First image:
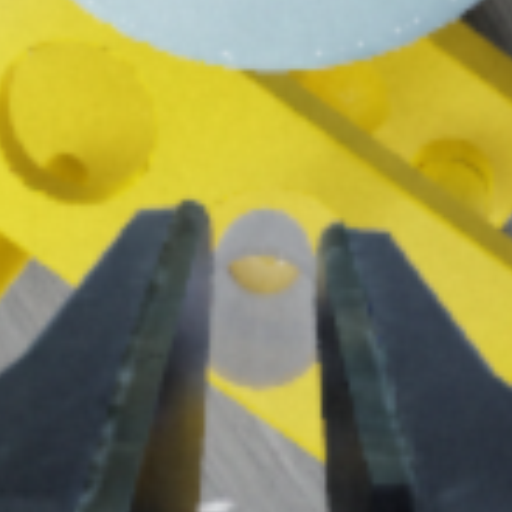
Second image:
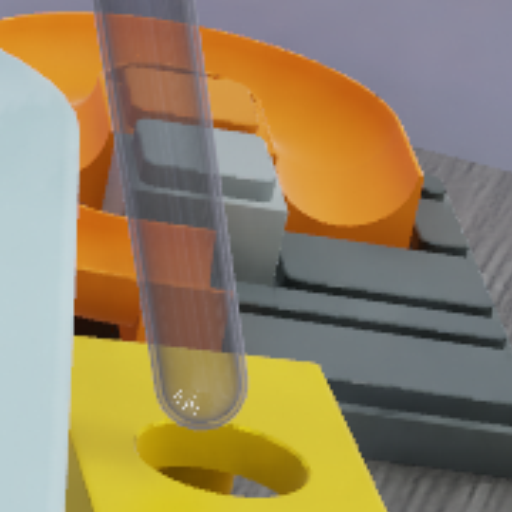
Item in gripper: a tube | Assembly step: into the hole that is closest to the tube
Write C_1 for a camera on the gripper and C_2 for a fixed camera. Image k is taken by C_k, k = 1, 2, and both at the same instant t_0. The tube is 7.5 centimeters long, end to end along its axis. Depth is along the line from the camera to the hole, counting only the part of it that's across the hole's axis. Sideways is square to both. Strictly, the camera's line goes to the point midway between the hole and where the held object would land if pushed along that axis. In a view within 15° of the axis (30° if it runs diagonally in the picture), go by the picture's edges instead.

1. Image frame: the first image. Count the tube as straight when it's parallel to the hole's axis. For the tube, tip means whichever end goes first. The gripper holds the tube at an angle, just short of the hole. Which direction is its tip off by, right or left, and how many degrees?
Left, 2 degrees
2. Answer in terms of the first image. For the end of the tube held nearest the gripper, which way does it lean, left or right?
right
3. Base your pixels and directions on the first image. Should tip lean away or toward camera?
toward
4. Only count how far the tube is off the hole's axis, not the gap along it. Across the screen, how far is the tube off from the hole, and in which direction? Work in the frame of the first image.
1.8 mm to the left
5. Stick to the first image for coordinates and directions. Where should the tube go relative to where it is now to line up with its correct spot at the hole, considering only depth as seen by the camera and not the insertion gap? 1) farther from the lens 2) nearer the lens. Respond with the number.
1
